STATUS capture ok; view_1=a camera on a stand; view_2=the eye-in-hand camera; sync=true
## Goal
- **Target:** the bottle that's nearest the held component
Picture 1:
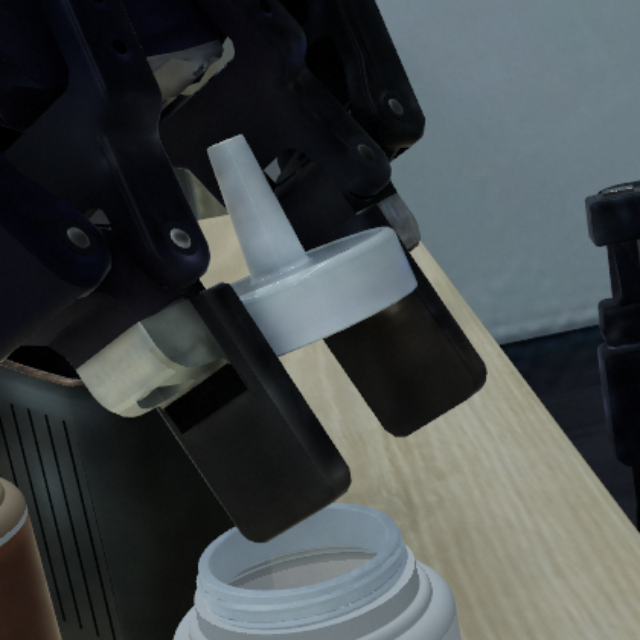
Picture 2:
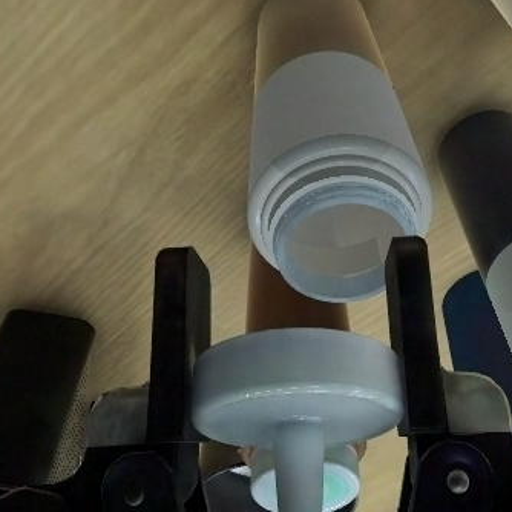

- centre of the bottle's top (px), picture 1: (298, 546)
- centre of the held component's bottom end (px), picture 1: (306, 330)
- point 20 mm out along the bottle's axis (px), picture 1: (276, 436)
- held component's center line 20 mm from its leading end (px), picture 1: (258, 218)
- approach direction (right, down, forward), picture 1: [0.13, 0.92, 0.38]
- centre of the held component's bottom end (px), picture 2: (297, 369)
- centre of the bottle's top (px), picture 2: (345, 254)
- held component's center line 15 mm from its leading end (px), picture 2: (298, 448)
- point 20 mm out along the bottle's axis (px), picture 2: (355, 315)
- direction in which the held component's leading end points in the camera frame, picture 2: [-0.03, -0.83, 0.56]
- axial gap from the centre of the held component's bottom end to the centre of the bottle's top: 33.5 mm
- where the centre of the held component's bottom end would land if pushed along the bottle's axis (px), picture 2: (292, 256)
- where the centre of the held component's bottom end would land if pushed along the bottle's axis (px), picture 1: (340, 513)

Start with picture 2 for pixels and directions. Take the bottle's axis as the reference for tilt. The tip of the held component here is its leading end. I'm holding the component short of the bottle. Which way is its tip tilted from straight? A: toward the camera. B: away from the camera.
A

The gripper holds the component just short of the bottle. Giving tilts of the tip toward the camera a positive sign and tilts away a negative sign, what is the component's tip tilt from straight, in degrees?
+17°

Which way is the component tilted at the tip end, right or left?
Right

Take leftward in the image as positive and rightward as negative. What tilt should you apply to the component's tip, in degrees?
2°
